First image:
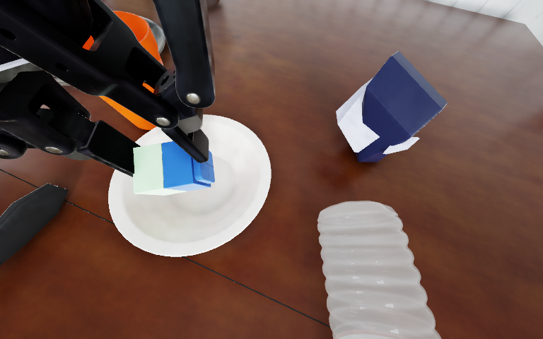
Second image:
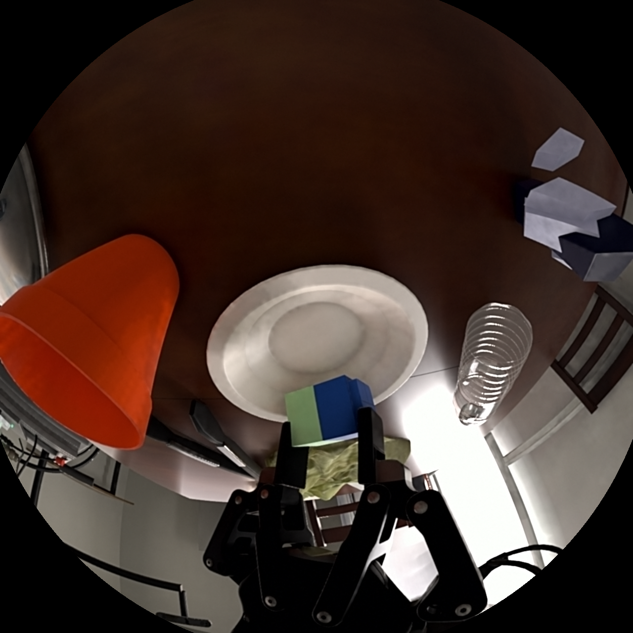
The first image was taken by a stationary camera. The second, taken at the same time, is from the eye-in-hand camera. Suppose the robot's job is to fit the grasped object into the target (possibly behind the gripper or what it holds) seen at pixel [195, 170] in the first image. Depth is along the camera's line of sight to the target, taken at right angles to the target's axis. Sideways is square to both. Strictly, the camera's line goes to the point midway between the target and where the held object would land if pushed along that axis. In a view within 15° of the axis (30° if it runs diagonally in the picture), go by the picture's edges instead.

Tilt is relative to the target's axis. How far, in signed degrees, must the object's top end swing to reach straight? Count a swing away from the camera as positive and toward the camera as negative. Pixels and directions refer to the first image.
+9°
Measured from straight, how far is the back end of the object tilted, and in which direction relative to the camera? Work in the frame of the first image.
9°, toward the camera
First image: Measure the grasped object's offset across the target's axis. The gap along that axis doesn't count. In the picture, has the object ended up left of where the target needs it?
Yes
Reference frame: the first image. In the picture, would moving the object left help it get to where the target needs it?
No
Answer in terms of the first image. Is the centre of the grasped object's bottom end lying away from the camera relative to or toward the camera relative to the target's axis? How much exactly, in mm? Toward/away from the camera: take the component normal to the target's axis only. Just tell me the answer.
toward, 3.0 mm
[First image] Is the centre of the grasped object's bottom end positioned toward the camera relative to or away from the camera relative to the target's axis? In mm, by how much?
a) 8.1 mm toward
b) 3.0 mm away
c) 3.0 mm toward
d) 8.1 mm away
c
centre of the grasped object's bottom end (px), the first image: (186, 173)
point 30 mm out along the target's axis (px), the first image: (181, 153)
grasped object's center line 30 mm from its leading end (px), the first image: (163, 165)
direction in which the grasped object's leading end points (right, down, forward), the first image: [0.02, 0.19, 0.98]
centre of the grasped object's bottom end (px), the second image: (325, 390)
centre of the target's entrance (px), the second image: (323, 371)
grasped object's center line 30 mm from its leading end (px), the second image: (334, 438)
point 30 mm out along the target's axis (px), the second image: (332, 414)
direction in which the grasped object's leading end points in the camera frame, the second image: [-0.16, -0.81, 0.57]
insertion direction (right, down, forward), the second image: [-0.14, -0.61, 0.78]
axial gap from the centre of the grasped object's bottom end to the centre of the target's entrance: 8.9 mm
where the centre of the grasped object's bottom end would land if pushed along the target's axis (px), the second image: (323, 378)
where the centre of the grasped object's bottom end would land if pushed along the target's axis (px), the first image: (190, 177)
